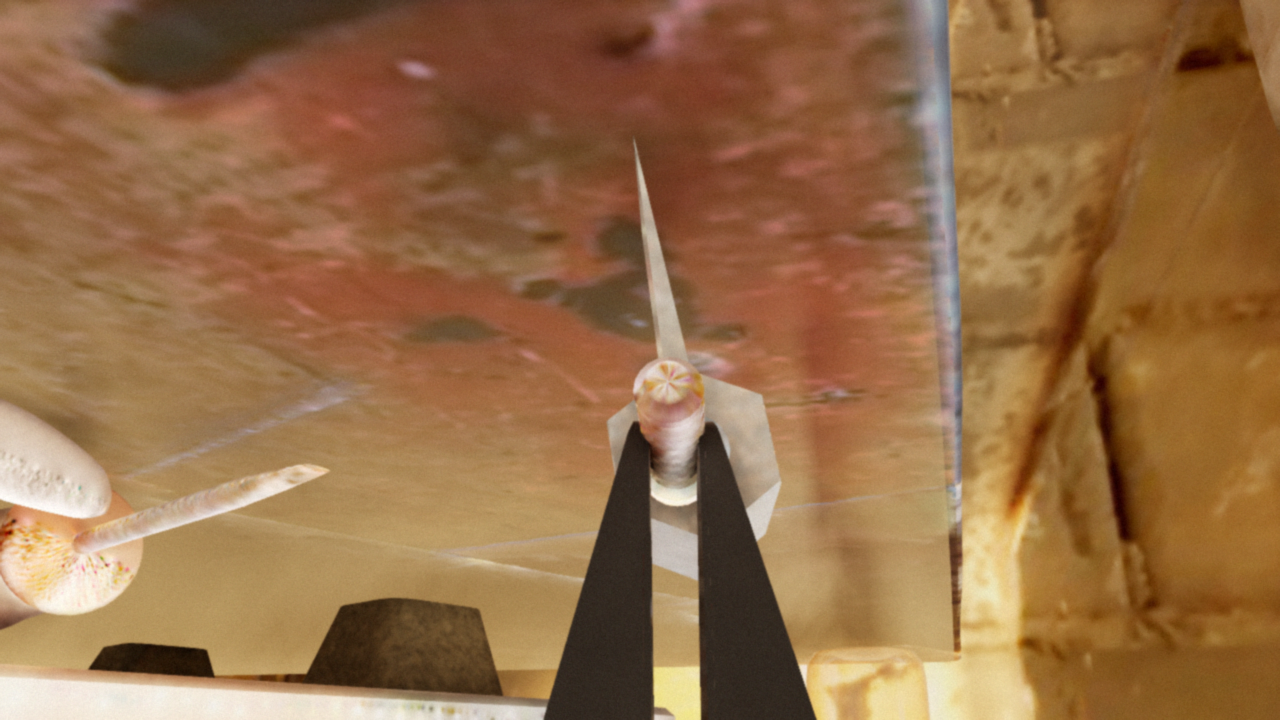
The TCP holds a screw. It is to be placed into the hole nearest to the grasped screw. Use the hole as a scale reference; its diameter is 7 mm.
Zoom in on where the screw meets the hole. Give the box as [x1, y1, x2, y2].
[540, 320, 850, 630]
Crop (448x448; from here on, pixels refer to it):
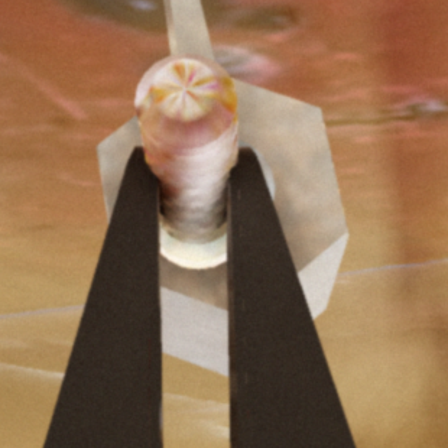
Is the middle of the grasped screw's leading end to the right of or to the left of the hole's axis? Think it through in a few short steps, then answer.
Leading end at (198, 224), hole at (220, 187)
Gap along the axis ≈ 2.3 mm
Pushed straight in, it lands at (199, 233)
Its miss has a component of 22.3 px left
Scale that way ≈ 15.38 px/mm
Offset = 22.3 / 15.38 = 1.4 mm
Answer: left
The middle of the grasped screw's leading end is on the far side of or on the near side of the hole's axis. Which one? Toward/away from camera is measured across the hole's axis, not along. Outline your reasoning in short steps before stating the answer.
Leading end at (198, 224), hole at (220, 187)
Gap along the axis ≈ 2.3 mm
Pushed straight in, it lands at (199, 233)
Its miss has a component of 45.7 px to the near side
Scale that way ≈ 14.85 px/mm
Offset = 45.7 / 14.85 = 3.1 mm
Answer: near side
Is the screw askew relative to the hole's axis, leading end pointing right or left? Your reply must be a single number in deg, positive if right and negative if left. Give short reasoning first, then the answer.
Leading end at (198, 224)
20 mm back along its center line: (187, 114)
If it were straight, that would be at (193, 119)
The difference has a component of 6.3 px left
At about 19.7 px/mm, that's 6.3 / 19.7 = 0.3 mm
Its back end leans asin(0.3 / 20) = 1° that way, so its leading end points right
Answer: +1
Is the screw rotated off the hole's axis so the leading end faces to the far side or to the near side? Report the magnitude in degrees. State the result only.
near side, 1°
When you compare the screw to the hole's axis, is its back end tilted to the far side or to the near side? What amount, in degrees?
far side, 1°
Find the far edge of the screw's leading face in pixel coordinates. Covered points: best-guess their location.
(197, 176)
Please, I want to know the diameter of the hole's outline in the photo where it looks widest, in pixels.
109 px
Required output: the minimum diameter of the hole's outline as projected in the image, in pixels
103 px
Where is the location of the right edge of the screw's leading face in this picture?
(249, 223)
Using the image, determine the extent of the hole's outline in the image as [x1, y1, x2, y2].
[166, 136, 275, 240]
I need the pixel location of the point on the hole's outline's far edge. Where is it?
(219, 136)
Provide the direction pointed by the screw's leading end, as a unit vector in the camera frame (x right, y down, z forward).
[0.06, 0.38, 0.92]
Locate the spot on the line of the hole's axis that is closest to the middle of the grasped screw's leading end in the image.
(220, 177)
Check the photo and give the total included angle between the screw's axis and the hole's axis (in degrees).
1°
